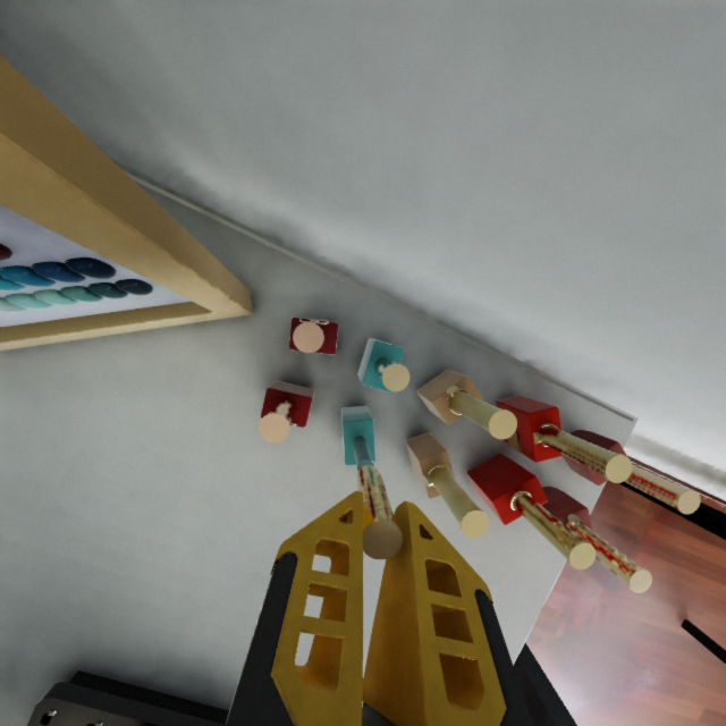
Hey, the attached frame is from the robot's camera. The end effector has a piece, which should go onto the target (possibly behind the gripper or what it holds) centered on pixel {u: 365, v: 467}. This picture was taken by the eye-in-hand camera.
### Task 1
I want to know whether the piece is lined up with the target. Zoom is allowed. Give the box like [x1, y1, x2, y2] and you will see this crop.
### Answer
[300, 420, 420, 540]
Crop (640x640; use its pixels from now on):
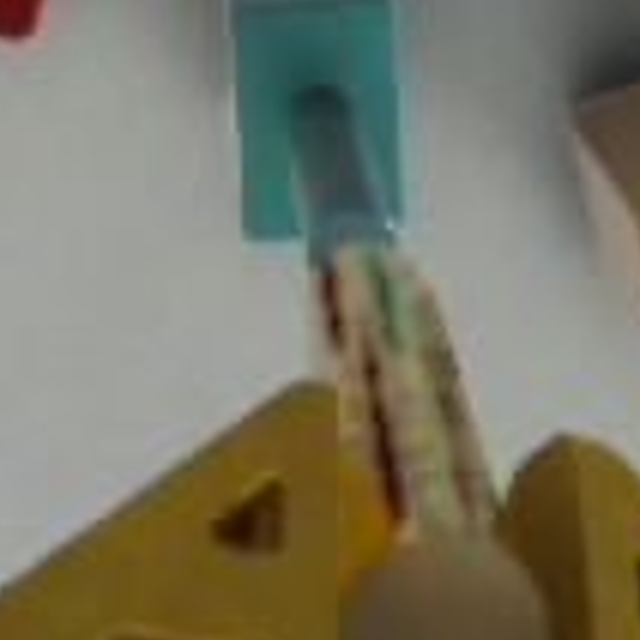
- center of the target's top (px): (352,255)
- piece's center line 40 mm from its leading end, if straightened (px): (433,582)
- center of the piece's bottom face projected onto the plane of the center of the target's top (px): (348,238)
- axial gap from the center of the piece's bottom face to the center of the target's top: 14.5 mm
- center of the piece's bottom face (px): (365,305)
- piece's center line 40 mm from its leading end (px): (427,593)
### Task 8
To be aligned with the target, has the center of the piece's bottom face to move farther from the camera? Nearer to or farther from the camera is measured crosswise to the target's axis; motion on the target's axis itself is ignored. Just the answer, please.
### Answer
yes
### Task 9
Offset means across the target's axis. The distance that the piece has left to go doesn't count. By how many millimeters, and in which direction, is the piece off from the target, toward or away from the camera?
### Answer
1.8 mm toward the camera
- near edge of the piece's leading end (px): (349,243)
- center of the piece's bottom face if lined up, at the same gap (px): (369,323)
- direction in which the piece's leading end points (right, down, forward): [-0.09, -0.12, 0.99]
